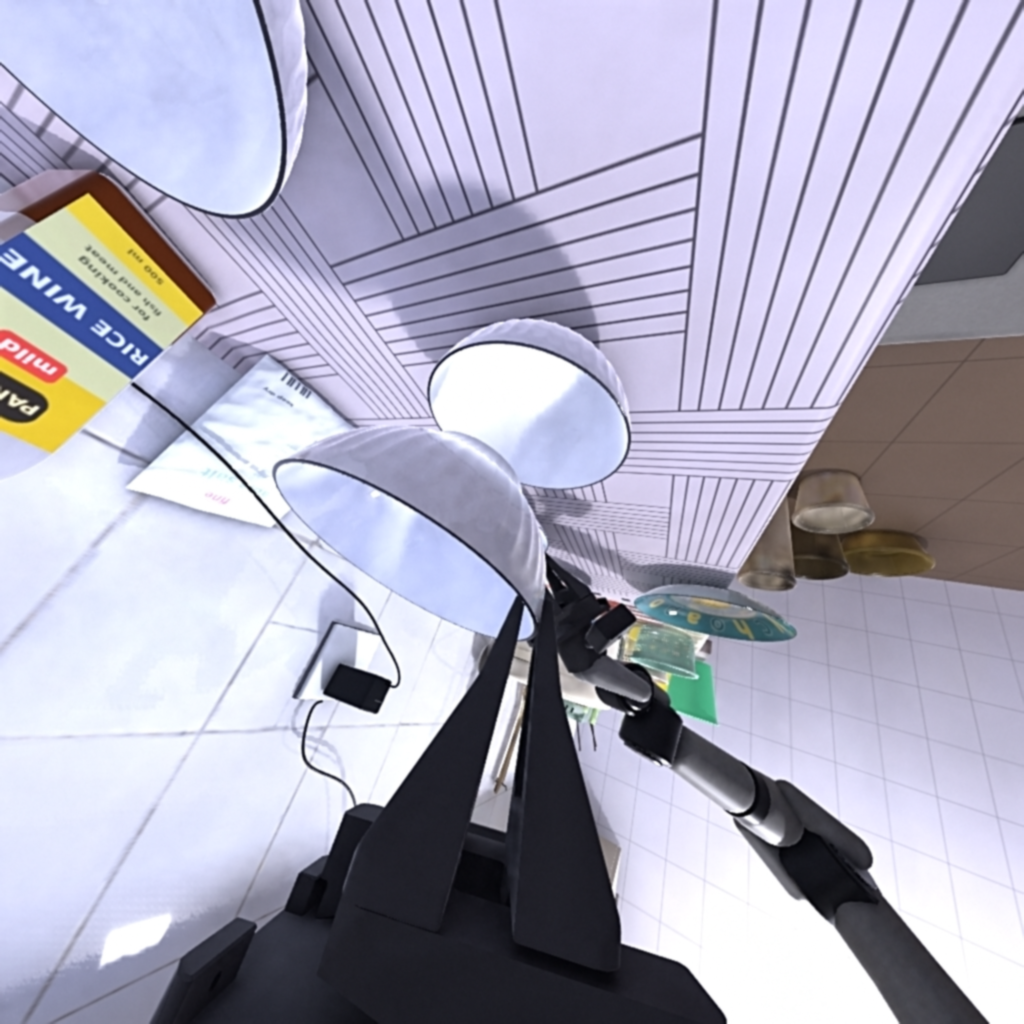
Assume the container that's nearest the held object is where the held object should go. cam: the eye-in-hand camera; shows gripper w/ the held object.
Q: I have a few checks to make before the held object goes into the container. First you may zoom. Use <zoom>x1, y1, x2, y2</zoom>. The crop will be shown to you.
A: <zoom>210, 210, 800, 800</zoom>
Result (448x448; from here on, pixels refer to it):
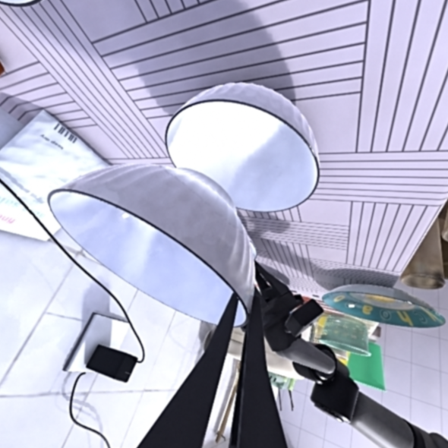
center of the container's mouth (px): (238, 170)
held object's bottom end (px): (199, 202)
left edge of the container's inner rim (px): (166, 139)
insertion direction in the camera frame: [0.31, -0.87, 0.39]
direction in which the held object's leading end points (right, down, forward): [0.43, -0.74, 0.52]
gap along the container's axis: 40.8 mm
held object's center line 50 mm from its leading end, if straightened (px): (168, 274)
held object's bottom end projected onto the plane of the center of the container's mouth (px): (219, 155)

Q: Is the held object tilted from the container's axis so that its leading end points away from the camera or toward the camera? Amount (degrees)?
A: away, 7°

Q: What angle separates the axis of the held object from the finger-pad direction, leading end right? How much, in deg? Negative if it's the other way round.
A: +13

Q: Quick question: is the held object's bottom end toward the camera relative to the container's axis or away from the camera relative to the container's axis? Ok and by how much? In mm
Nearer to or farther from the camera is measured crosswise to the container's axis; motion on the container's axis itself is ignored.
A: toward, 7.5 mm

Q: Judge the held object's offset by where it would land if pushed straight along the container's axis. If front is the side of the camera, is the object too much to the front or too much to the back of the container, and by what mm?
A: Too much to the front, 7.5 mm.

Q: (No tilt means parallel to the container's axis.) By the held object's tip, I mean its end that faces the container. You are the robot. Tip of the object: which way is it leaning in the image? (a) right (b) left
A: a
